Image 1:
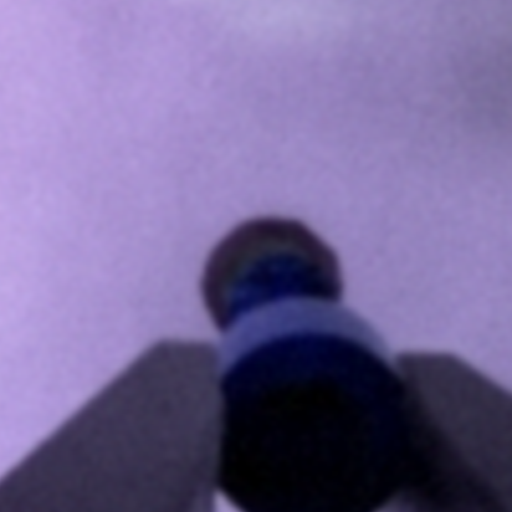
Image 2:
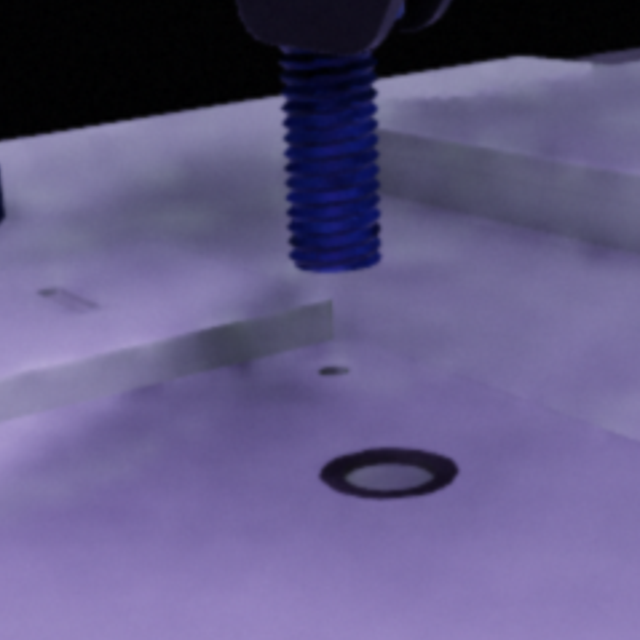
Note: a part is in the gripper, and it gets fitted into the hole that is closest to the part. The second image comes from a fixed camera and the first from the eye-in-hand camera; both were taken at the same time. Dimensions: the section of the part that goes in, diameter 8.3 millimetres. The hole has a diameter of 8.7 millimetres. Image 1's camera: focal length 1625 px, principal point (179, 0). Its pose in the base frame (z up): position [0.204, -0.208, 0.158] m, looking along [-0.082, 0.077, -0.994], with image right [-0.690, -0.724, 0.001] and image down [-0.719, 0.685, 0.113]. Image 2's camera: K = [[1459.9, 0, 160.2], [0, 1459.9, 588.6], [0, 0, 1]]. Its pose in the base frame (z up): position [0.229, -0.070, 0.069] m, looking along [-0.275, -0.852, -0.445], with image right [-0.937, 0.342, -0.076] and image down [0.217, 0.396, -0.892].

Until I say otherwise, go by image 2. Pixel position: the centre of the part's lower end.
(335, 260)
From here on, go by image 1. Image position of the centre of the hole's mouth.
(272, 287)
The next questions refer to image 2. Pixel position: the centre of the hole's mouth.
(388, 472)
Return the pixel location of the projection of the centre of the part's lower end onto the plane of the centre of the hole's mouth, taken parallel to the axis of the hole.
(339, 469)
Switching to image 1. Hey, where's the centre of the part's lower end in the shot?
(283, 303)
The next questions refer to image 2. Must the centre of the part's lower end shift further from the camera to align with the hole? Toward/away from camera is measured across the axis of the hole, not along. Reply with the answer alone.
no
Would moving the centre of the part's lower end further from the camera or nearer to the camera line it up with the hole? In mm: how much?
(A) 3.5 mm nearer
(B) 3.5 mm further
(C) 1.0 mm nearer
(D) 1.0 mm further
C
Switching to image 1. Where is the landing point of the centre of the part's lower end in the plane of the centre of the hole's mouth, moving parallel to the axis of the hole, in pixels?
(268, 236)
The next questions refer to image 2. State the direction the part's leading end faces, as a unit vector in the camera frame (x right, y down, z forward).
[0.09, 0.89, 0.45]
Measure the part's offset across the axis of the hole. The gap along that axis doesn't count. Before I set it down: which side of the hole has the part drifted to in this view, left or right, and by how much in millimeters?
Left, 4.6 millimeters
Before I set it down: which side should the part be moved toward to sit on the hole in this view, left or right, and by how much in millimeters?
Right, 4.6 millimeters
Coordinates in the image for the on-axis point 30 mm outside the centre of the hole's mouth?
(386, 150)
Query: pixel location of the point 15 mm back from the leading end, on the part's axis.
(328, 87)
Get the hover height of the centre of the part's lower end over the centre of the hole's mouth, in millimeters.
20.3 mm
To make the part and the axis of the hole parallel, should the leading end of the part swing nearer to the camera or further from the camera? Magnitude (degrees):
nearer, 0.2°
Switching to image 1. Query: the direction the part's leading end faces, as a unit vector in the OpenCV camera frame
[0.01, -0.10, 0.99]
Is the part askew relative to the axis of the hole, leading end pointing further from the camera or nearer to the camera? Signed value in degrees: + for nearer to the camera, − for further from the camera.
-0.8
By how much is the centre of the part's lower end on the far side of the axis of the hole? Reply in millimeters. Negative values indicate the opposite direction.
-4.7
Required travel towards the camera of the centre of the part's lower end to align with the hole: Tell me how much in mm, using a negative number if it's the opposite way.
-4.7
